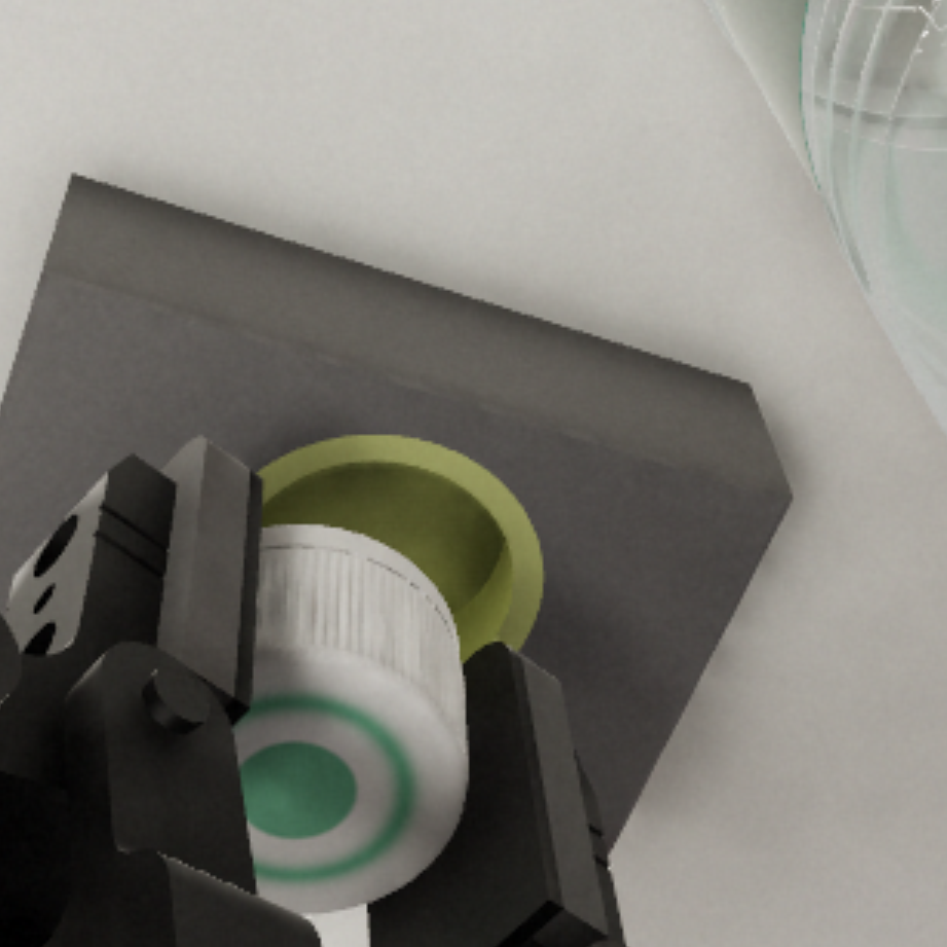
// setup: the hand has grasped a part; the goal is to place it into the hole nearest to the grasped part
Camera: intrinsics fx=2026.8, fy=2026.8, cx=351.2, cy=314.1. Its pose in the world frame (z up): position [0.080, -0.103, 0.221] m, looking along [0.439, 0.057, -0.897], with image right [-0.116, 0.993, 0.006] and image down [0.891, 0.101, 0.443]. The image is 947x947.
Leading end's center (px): (301, 655)
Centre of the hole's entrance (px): (372, 583)
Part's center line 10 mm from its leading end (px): (298, 721)
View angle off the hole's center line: 34°
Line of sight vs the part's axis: 36°
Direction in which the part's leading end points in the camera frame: [0.00, -0.45, 0.89]
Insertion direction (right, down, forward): [-0.01, -0.44, 0.90]
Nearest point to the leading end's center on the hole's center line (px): (377, 784)
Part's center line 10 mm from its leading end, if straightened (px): (299, 720)
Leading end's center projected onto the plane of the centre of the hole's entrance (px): (306, 466)
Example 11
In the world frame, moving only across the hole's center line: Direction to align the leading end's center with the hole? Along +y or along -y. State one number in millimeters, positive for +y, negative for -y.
9.1
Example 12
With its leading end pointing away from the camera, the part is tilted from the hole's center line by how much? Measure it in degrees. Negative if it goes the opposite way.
-1
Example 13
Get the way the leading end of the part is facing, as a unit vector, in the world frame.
[-0.01, 0.01, -1.00]
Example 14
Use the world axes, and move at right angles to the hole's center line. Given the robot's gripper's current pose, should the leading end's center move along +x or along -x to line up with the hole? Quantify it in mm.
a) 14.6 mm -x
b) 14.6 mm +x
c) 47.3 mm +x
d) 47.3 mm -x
b
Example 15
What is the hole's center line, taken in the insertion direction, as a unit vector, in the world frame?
[0.00, 0.00, -1.00]
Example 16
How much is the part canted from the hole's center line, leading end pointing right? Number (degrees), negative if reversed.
1
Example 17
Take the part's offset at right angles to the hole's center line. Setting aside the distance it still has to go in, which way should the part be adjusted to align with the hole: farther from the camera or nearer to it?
Farther
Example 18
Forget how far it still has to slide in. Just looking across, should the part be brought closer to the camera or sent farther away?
farther away
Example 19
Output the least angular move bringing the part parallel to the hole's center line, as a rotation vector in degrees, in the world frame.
[0, -1, 0]
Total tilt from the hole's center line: 1°
